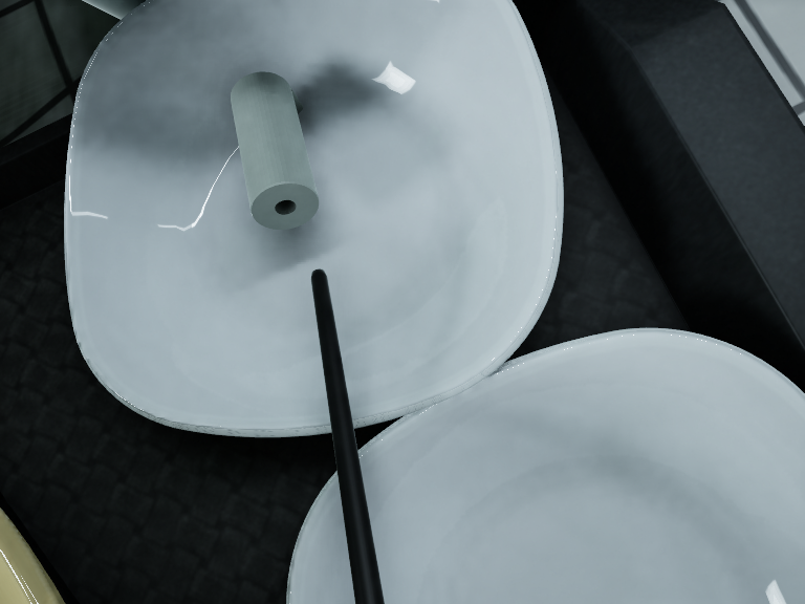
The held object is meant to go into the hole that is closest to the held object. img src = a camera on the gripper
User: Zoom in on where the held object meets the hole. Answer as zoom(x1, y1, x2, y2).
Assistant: zoom(190, 140, 460, 410)
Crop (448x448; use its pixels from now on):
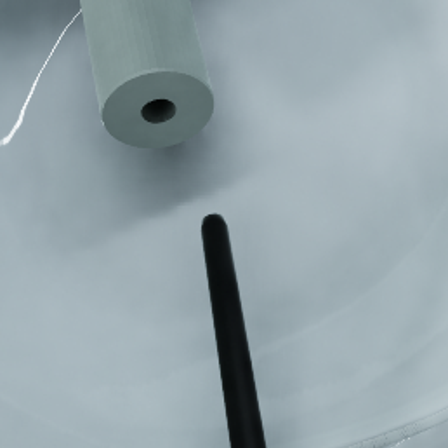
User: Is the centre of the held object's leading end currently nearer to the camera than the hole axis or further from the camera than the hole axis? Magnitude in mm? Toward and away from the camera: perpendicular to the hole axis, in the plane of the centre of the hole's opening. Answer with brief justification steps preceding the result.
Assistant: Leading end at x=212, y=217, hole at x=158, y=111
Gap along the axis ≈ 20.7 mm
Pushed straight in, it lands at x=186, y=105
Its miss has a component of 0.0 px nearer to the camera
Scale that way ≈ 4.6 px/mm
Offset = 0.0 / 4.6 = 0.0 mm
Answer: 0.0 mm
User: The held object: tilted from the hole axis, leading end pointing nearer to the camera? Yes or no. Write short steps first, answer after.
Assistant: If it were straight, the held object would be seen about 54° from end-on
It's seen about 57° from end-on
Its tail end leans 57 - 54 = 3° further from the camera, so its leading end points nearer to the camera
Answer: Yes
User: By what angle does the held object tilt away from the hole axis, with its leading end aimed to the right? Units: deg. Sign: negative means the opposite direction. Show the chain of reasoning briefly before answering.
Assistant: Leading end at x=212, y=217
20 mm back along its center line: x=232, y=345
If it were straight, that would be at x=240, y=339
The difference has a component of 9.4 px to the left
At about 7.79 px/mm, that's 9.4 / 7.79 = 1.2 mm
Its tail end leans asin(1.2 / 20) = 3° that way, so its leading end points to the right
Answer: 3
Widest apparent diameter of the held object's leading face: 26 px
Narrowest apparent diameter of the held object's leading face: 14 px
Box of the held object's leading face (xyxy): [199, 209, 225, 224]
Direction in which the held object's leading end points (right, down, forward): [-0.19, -0.85, 0.50]
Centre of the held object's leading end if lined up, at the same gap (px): x=182, y=223
